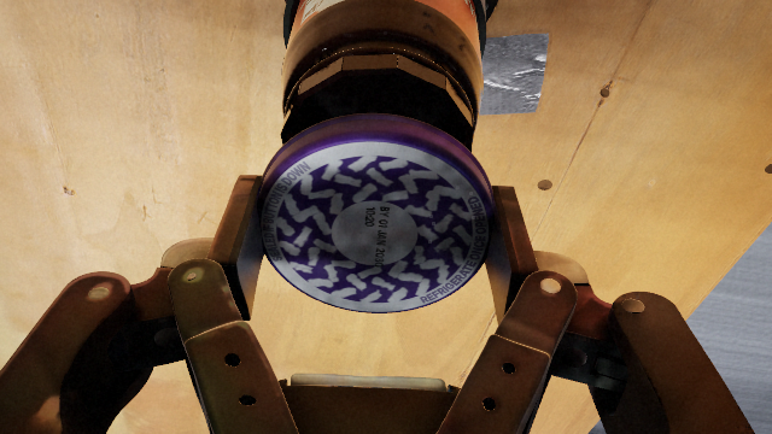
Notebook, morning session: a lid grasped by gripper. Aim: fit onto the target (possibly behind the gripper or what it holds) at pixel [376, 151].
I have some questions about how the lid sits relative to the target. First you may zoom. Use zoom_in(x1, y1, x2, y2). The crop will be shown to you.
zoom_in(160, 0, 580, 420)
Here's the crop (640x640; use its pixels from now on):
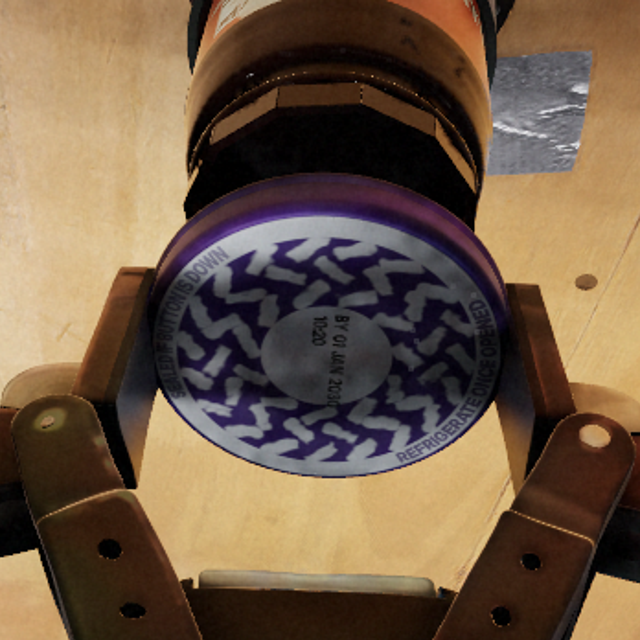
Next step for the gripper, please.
Tilt the lid's rear end 4 degrees away from the camera, pivoting on its leading end. Move the lid 0.10 cm left and 0.24 cm towards the camera. Then guide it straight on.
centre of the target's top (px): (330, 231)
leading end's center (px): (328, 326)
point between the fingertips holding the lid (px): (329, 295)
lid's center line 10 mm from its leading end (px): (326, 362)
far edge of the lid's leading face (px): (319, 448)
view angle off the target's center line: 39 degrees
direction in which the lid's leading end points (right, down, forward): [0.03, -0.65, 0.76]
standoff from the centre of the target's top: 2.55 cm
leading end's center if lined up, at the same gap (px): (323, 317)
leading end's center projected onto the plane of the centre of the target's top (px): (334, 240)
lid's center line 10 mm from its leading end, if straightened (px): (325, 365)
